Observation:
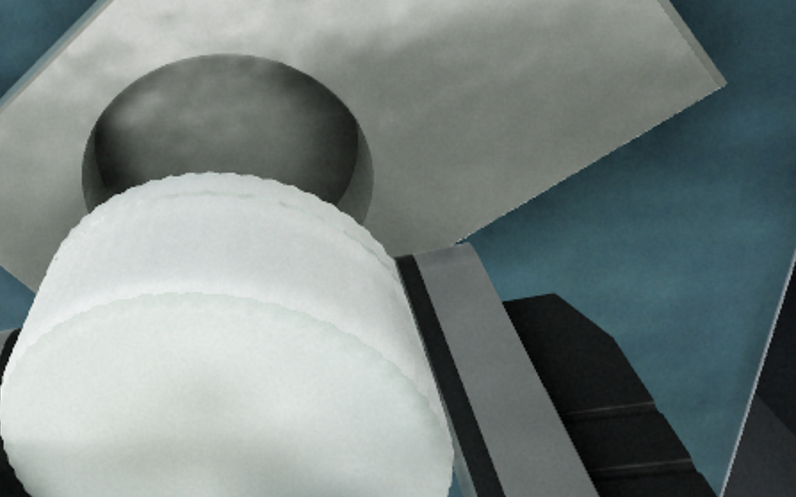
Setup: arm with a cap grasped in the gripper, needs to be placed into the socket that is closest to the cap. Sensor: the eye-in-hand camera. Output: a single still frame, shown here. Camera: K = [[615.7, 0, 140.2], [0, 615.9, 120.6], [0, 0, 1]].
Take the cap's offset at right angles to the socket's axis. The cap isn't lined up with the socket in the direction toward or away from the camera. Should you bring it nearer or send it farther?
Nearer

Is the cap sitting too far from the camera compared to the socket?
Yes
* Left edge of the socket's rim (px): (82, 188)

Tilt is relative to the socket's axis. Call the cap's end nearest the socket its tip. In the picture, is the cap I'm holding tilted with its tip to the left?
No

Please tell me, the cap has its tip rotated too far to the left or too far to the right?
Too far to the right.
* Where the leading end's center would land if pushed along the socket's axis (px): (220, 208)
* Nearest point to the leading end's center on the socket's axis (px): (224, 302)
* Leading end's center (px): (220, 324)
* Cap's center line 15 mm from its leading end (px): (212, 442)
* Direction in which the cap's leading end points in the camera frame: [0.16, -0.44, 0.88]
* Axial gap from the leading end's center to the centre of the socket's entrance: 23 mm
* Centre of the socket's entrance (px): (223, 189)
